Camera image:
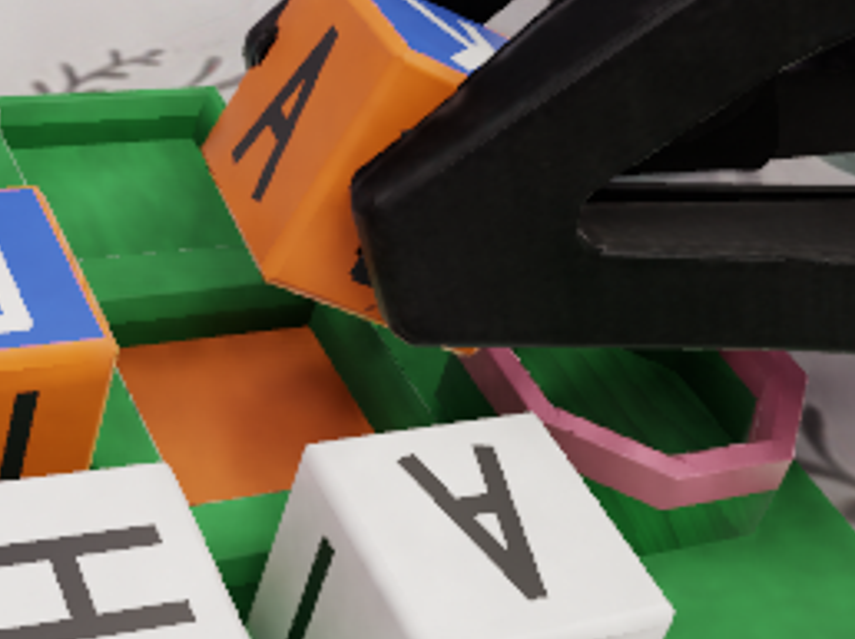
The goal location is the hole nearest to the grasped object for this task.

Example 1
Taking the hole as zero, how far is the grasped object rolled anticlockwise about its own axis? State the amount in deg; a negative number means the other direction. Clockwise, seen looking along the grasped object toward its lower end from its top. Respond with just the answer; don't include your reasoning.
-12

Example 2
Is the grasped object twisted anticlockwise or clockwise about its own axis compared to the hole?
Clockwise

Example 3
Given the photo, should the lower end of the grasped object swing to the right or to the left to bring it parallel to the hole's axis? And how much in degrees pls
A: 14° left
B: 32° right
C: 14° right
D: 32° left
C

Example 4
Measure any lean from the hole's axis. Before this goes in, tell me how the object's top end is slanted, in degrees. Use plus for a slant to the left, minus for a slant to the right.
-14°

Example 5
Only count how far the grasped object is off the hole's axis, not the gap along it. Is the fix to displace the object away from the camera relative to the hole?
Yes

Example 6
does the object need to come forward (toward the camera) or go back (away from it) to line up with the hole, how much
back, 2.9 mm

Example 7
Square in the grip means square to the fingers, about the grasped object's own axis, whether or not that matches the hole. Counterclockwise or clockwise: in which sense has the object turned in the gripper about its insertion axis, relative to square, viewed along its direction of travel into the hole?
Clockwise

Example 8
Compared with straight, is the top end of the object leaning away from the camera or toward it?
Away

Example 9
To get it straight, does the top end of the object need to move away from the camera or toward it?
Toward

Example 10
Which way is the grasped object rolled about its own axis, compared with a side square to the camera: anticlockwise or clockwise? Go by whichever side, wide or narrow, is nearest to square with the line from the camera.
Anticlockwise

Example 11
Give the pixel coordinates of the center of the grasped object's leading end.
(329, 256)

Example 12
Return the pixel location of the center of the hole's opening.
(262, 380)

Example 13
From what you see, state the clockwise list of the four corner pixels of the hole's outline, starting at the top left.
(87, 302), (326, 277), (444, 461), (185, 502)

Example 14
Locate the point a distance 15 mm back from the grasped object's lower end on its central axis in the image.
(429, 98)

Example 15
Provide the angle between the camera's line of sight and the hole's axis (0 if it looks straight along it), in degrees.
50

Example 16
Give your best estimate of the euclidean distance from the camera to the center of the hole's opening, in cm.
15.6 cm

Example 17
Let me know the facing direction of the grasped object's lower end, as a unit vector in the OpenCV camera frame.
[-0.50, 0.83, 0.26]

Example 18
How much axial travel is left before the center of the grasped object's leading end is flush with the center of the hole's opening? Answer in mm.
16.5 mm

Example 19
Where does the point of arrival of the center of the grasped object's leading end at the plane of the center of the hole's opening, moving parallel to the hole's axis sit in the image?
(280, 410)

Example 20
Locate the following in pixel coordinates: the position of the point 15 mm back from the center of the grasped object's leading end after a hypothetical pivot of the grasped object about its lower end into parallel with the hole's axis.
(379, 99)
